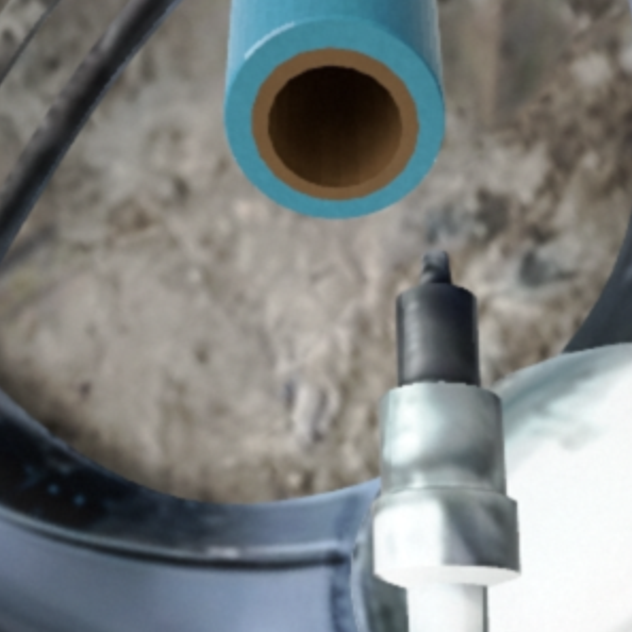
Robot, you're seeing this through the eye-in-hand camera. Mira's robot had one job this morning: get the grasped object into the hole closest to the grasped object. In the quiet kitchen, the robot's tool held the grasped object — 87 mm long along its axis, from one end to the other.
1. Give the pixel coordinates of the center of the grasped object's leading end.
(435,255)
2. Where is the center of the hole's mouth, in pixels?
(335,131)
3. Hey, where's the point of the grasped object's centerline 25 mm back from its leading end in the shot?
(441,413)
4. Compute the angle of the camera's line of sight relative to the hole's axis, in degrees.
37
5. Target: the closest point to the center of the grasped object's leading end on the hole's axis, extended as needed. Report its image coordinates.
(335,265)
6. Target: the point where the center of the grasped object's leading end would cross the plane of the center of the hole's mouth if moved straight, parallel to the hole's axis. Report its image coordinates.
(425,120)
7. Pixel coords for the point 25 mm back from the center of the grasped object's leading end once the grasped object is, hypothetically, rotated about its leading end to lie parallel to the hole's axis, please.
(443,388)
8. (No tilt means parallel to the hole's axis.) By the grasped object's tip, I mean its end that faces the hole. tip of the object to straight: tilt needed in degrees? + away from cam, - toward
+17°
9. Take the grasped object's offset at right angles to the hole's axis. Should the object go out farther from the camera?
Yes
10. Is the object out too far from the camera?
No
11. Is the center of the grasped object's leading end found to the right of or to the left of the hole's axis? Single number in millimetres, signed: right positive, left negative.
15
